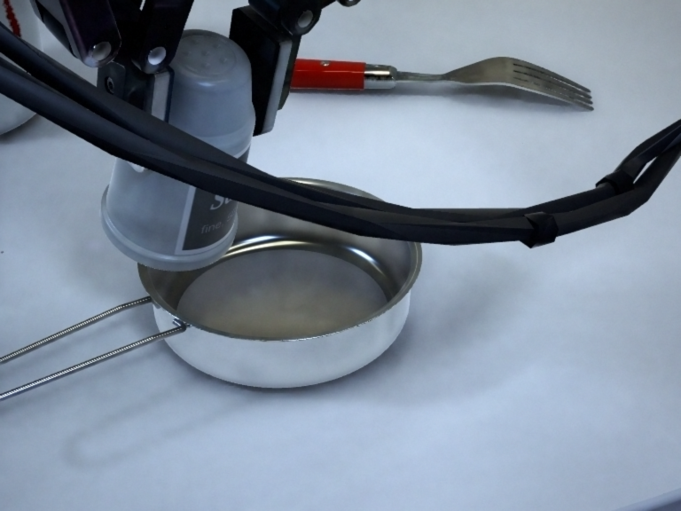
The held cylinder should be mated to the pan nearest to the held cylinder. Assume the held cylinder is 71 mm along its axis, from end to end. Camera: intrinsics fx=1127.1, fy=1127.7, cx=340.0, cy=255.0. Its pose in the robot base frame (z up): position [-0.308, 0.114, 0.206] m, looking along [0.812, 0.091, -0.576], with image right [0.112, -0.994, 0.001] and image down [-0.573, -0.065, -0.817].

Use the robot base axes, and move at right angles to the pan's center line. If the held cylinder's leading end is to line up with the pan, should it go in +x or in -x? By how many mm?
+x, 8.9 mm
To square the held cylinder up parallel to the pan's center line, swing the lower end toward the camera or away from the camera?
Toward
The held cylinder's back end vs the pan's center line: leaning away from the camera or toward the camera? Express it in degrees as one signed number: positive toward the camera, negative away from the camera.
12.8
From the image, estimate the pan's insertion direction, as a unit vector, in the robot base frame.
[0.00, 0.00, -1.00]
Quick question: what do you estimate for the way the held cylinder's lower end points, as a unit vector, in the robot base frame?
[0.15, 0.28, -0.95]
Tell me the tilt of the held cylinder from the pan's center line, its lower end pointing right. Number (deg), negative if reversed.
-13.7
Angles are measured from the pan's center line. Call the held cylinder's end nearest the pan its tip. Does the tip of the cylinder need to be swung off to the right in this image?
Yes.
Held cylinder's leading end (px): (168, 221)
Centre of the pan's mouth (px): (280, 250)
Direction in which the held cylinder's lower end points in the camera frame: [-0.26, 0.67, 0.70]
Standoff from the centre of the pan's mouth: 15.1 mm
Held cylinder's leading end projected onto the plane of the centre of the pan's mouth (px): (172, 258)
